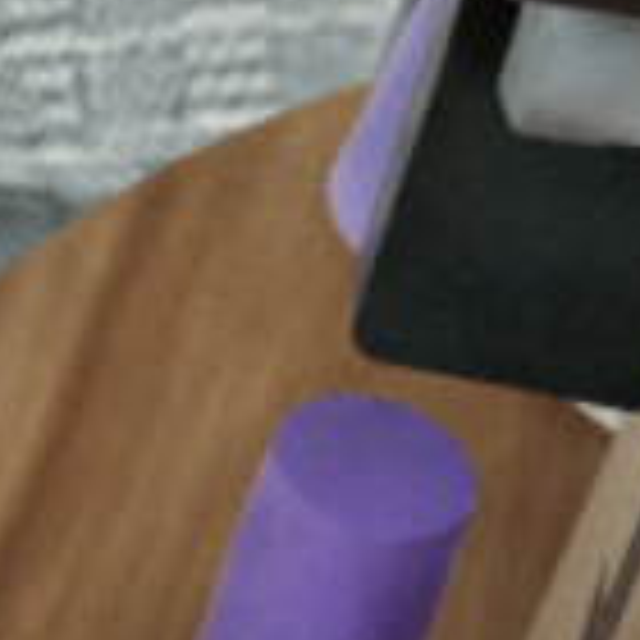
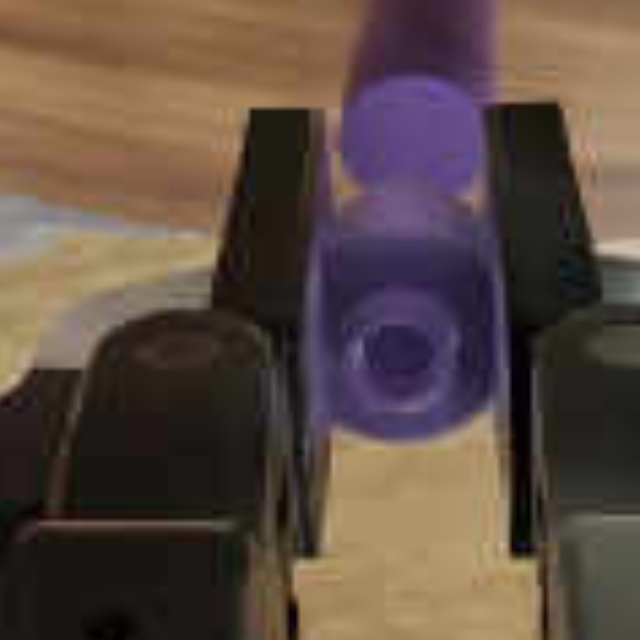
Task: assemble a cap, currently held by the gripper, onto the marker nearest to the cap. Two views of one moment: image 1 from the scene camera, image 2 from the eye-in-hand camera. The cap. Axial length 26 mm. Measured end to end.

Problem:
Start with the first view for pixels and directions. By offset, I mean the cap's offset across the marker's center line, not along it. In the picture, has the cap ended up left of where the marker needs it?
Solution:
Yes

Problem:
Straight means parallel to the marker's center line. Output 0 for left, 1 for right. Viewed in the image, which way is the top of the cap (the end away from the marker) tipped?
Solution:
1

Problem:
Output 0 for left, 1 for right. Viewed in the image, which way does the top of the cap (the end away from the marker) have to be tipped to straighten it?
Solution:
0
